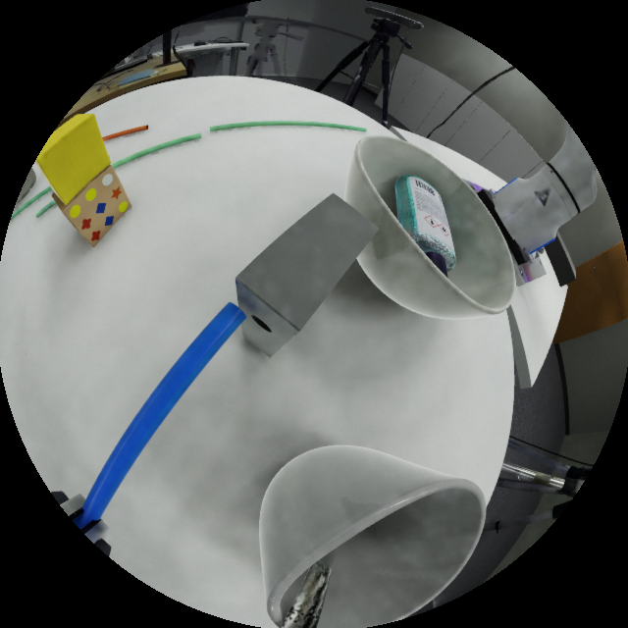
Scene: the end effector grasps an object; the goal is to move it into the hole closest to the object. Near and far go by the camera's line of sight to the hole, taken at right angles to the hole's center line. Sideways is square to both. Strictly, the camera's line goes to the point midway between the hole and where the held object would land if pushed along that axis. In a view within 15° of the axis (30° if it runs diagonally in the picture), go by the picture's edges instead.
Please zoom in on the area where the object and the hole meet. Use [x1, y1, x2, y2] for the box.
[150, 220, 290, 360]
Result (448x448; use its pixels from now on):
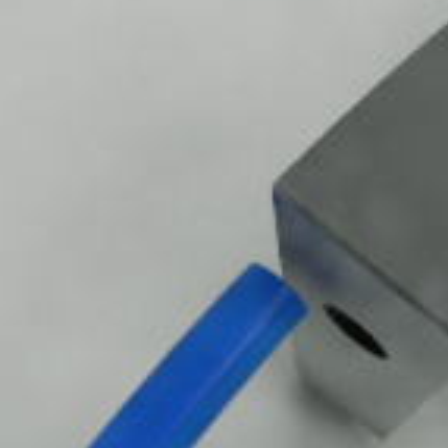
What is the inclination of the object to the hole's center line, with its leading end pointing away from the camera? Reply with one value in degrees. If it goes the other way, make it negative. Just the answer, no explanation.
+3.3
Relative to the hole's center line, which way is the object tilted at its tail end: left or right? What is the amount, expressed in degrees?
Left, 0.9 degrees
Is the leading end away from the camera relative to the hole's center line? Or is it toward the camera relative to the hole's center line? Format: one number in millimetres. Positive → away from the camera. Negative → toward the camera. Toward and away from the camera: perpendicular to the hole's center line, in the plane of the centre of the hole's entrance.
-6
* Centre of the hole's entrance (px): (355, 332)
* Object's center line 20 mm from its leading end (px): (150, 432)
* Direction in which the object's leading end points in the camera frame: [0.55, -0.71, 0.44]
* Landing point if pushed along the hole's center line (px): (299, 264)
